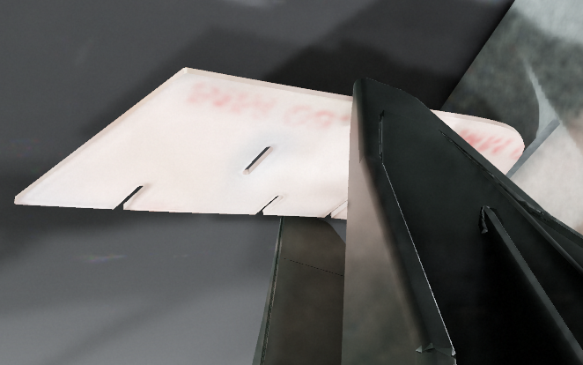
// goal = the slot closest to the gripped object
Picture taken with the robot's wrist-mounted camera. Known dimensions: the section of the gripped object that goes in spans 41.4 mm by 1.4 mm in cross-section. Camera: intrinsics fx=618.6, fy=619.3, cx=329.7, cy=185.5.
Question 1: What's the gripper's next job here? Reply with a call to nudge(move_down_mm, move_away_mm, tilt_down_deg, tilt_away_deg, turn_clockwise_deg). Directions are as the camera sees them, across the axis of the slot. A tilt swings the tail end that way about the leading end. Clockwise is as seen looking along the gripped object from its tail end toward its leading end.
nudge(-0.9, 0.0, 0, 0, 0)

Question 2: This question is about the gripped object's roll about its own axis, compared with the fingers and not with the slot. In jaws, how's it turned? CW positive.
+4°

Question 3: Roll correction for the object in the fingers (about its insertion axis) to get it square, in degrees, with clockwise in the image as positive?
-4°

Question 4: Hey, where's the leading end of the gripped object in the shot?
[498, 179]

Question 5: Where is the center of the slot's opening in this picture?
[506, 175]

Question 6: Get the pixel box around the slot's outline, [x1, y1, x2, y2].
[464, 116, 560, 225]

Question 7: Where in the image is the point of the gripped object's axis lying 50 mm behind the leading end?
[312, 169]

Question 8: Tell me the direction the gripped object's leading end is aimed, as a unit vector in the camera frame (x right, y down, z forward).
[0.92, 0.04, 0.39]

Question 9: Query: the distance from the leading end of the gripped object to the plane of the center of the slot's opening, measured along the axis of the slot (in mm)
2.5 mm

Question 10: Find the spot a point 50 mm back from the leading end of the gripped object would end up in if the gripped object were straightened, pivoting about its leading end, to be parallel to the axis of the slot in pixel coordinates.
[311, 170]

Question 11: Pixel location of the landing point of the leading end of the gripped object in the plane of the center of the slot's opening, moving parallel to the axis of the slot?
[506, 179]

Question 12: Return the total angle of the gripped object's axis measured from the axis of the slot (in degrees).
0 deg
